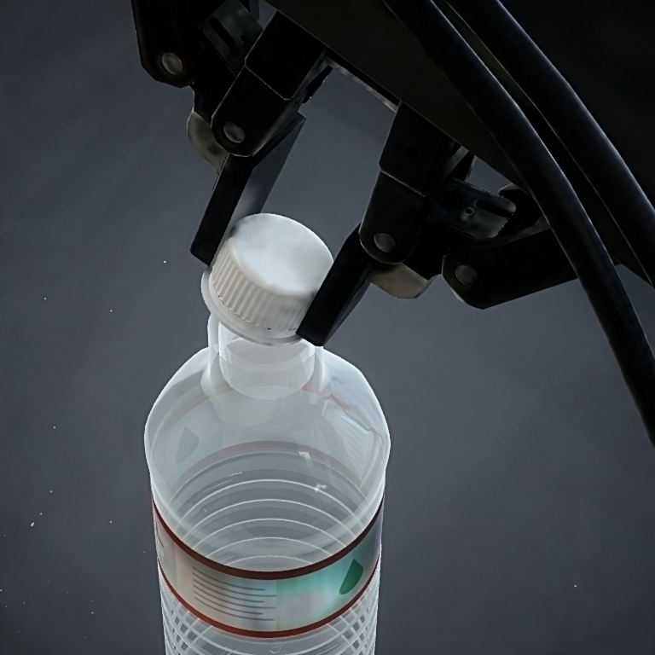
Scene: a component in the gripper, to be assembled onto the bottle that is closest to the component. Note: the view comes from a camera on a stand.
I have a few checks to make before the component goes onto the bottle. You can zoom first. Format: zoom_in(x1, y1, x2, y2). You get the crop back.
zoom_in(160, 210, 360, 410)
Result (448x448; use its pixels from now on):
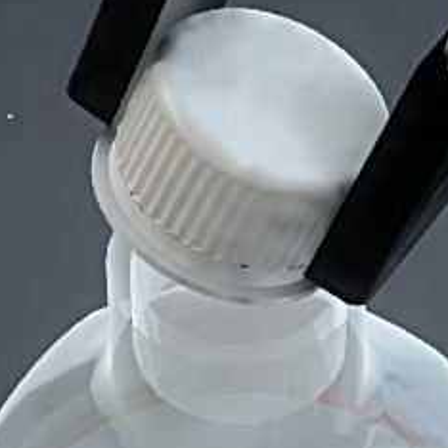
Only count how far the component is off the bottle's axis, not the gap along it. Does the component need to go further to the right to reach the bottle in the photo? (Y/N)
Y
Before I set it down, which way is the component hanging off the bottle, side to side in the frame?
Left
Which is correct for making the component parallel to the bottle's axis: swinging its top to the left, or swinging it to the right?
left
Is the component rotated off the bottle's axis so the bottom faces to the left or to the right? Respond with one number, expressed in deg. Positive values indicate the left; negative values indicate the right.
21.0
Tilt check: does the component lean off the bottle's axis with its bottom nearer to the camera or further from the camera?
nearer
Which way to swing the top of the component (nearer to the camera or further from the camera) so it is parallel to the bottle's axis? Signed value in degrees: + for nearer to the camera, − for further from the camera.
6.2
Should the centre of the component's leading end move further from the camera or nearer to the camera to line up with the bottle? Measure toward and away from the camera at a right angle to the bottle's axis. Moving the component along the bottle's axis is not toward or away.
nearer
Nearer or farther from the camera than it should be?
farther
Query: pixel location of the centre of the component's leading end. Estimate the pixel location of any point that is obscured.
[217, 205]
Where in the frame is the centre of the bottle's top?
[239, 258]
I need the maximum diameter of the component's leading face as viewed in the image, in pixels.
271
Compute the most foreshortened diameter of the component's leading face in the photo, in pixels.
177
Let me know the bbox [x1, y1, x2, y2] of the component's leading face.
[89, 106, 343, 308]
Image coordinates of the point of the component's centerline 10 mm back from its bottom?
[253, 139]
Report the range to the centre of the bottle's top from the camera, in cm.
45.3 cm
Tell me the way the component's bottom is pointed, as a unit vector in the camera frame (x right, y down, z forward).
[-0.38, 0.66, 0.65]
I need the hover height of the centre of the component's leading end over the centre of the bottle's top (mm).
6.5
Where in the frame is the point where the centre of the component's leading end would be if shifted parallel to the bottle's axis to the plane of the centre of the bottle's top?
[217, 246]
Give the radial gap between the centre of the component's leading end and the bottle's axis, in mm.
2.8
